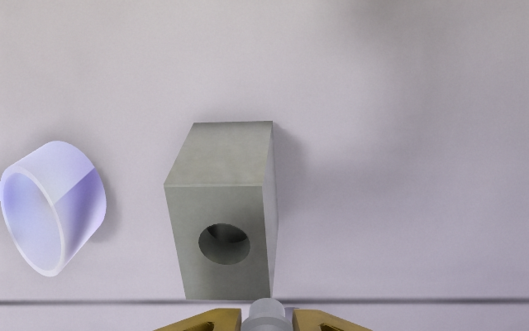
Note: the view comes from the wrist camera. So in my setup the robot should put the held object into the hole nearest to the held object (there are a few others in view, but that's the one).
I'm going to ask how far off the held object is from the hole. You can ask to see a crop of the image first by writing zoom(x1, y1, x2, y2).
zoom(130, 131, 330, 331)
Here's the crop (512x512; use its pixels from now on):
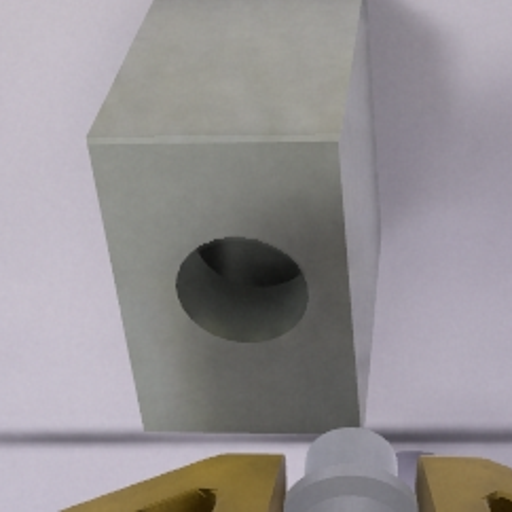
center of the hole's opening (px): [242, 291]
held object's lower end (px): [350, 463]
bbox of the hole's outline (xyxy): [175, 237, 308, 342]
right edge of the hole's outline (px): [308, 302]
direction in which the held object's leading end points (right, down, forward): [0.01, -0.44, 0.90]
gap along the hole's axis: 13.1 mm
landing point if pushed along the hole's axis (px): [361, 352]
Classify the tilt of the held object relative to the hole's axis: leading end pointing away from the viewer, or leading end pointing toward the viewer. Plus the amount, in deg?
4° away
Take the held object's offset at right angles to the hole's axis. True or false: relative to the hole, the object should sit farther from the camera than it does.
False
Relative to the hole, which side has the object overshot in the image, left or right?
Right
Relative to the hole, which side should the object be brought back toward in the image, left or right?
Left
